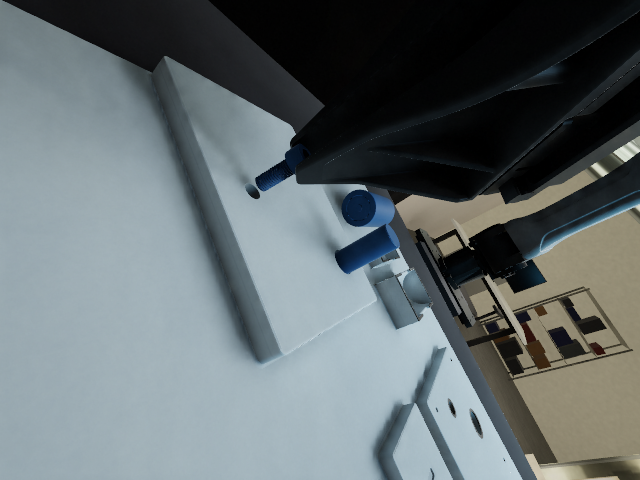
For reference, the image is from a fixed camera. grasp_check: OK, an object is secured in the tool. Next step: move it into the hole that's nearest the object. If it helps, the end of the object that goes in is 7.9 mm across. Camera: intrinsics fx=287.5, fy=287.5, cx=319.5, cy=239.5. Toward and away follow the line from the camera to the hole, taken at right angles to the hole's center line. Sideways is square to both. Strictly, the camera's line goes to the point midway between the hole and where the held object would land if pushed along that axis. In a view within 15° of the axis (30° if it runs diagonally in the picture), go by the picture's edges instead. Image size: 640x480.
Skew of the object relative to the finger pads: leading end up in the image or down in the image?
down
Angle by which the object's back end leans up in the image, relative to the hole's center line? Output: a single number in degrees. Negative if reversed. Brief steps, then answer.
Leading end at (260, 184)
20 mm back along its center line: (293, 164)
If it were straight, that would be at (289, 159)
The difference has a component of 5.7 px down in the image
At about 2.29 px/mm, that's 5.7 / 2.29 = 2.5 mm
Its back end leans asin(2.5 / 20) = 7° that way, so its leading end points up in the image
Answer: -7
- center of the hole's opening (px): (252, 191)
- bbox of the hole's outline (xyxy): [245, 183, 259, 198]
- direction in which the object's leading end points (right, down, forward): [-0.83, 0.38, 0.41]
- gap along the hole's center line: 5.5 mm
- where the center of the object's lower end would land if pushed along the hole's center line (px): (252, 190)
